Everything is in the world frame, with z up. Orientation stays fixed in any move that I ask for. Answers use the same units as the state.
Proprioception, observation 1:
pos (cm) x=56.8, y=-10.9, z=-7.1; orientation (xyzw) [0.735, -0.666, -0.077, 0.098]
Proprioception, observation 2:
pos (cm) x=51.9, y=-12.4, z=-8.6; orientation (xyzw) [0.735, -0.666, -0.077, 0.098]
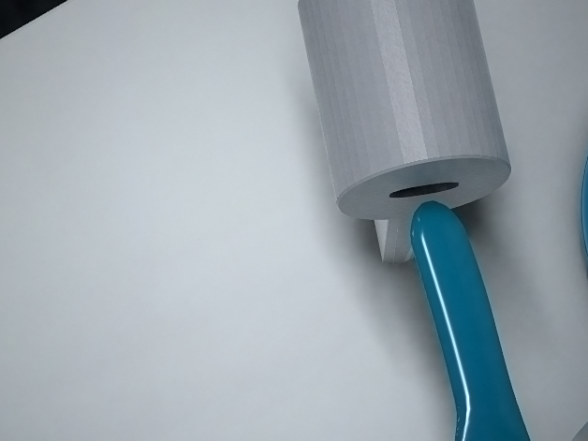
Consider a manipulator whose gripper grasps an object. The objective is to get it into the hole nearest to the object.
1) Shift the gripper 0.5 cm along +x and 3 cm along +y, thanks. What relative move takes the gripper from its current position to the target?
x=0.5, y=3.0, z=0.0
